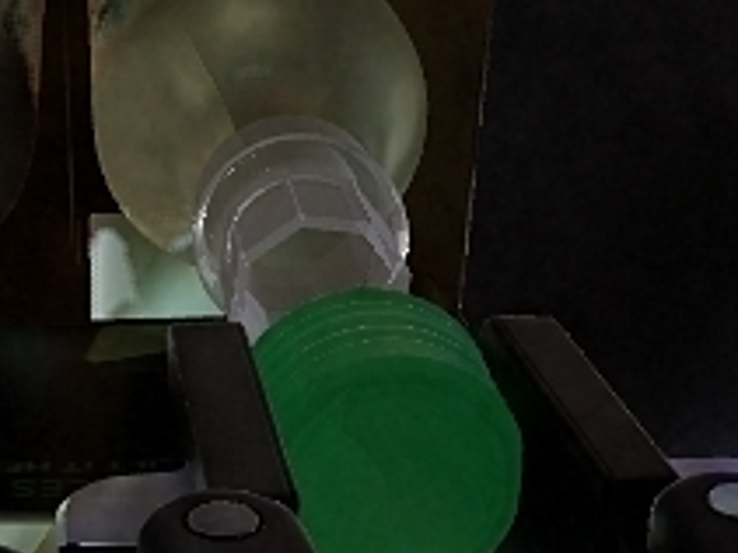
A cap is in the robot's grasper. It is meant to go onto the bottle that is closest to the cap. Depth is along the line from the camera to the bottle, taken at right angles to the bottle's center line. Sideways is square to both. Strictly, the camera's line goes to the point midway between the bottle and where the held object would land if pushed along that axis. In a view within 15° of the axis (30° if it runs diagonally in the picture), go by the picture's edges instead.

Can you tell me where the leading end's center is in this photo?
(355, 400)

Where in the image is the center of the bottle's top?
(319, 298)

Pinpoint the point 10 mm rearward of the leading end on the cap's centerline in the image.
(374, 447)

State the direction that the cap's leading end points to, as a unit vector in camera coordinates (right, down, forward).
[-0.01, -0.38, 0.92]

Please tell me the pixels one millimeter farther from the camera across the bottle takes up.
8.4

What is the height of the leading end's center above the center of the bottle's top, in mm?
20.9

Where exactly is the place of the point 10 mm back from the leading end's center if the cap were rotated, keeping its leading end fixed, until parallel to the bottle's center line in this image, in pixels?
(371, 447)

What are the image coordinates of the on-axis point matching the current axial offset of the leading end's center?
(347, 382)

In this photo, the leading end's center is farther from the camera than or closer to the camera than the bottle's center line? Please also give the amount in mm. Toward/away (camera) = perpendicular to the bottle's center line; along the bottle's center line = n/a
2.1 mm farther

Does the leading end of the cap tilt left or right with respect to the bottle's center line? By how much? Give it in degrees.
1° left
